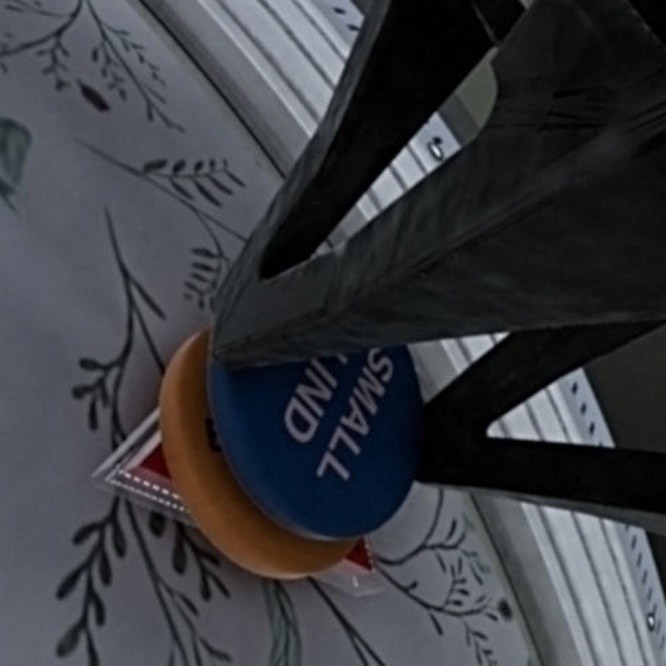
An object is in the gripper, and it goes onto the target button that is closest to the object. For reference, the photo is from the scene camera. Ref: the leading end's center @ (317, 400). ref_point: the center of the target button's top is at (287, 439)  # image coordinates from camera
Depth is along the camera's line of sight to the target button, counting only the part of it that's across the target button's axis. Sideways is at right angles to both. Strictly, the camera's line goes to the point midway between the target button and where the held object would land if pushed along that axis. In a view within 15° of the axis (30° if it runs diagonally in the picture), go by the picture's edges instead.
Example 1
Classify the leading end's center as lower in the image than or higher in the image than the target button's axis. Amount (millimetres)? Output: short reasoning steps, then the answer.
Leading end at (317, 400), target button at (287, 439)
Gap along the axis ≈ 7.2 mm
Pushed straight on, it lands at (289, 413)
Its miss has a component of 22.8 px toward the top of the picture
Scale that way ≈ 5.54 px/mm
Offset = 22.8 / 5.54 = 4.1 mm
Answer: higher, 4.1 mm
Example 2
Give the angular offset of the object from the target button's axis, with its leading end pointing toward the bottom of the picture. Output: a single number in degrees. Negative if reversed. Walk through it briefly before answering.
Leading end at (317, 400)
10 mm back along its center line: (359, 390)
If it were straight, that would be at (360, 380)
The difference has a component of 9.2 px toward the bottom of the picture
At about 6.06 px/mm, that's 9.2 / 6.06 = 1.5 mm
Its back end leans asin(1.5 / 10) = 9° that way, so its leading end points toward the top of the picture
Answer: -9
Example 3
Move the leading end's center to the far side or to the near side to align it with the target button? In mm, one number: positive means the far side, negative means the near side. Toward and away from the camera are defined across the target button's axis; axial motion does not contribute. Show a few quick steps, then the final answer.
Leading end at (317, 400), target button at (287, 439)
Gap along the axis ≈ 7.2 mm
Pushed straight on, it lands at (289, 413)
Its miss has a component of 12.2 px to the far side
Scale that way ≈ 3.46 px/mm
Offset = 12.2 / 3.46 = 3.5 mm
Answer: -3.5
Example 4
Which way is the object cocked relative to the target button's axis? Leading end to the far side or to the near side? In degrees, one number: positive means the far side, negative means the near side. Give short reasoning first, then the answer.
If it were straight, the object would be seen about 54° from end-on
It's seen about 47° from end-on
Its back end leans 54 - 47 = 7° to the near side, so its leading end points to the far side
Answer: 7
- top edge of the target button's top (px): (228, 315)
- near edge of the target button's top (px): (195, 482)
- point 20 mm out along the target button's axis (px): (373, 402)
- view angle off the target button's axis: 50°
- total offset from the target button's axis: 5.4 mm
